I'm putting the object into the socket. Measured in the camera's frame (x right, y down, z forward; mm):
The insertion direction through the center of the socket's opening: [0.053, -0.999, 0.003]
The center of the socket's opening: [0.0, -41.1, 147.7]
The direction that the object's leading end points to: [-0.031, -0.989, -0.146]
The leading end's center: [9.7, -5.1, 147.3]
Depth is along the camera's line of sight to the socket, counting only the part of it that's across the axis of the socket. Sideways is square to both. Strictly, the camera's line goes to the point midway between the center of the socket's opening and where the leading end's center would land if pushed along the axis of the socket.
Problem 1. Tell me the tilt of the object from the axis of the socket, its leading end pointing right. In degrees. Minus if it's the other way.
-5
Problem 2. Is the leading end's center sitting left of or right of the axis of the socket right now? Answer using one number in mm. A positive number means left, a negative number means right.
-11.6
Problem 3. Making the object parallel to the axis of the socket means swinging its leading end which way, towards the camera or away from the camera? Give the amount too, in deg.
9° away
